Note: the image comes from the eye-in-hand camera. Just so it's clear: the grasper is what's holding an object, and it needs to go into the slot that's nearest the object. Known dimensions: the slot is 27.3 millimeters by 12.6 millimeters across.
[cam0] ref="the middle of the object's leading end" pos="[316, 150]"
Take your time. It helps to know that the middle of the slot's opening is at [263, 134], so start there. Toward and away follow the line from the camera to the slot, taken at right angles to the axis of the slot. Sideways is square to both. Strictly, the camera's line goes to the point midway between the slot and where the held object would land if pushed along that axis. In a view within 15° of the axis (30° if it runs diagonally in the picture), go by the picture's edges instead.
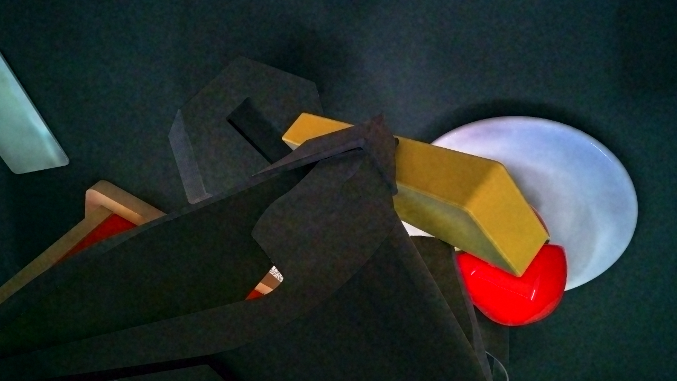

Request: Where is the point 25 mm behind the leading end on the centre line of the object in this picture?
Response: [359, 166]

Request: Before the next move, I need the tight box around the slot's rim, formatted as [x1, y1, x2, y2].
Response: [224, 96, 300, 172]

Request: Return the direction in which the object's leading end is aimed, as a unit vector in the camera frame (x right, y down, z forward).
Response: [-0.52, -0.26, 0.81]

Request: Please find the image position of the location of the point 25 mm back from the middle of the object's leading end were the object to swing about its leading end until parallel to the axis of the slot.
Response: [350, 134]

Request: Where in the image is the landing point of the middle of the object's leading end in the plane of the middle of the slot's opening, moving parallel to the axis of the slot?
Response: [289, 162]

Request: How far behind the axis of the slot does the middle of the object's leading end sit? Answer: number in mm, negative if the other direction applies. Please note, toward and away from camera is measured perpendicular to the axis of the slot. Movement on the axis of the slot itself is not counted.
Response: +3

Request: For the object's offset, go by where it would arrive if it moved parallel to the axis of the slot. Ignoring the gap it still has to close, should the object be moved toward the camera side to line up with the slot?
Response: Yes

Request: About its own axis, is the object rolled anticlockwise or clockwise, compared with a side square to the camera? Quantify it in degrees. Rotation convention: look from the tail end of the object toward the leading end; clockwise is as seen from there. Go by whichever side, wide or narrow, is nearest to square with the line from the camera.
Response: 21° clockwise

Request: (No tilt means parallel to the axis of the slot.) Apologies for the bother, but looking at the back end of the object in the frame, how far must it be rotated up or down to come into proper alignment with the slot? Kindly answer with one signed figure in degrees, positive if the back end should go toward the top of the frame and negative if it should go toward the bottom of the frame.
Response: +21°

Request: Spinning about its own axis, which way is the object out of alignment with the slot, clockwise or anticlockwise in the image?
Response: It's out anticlockwise.
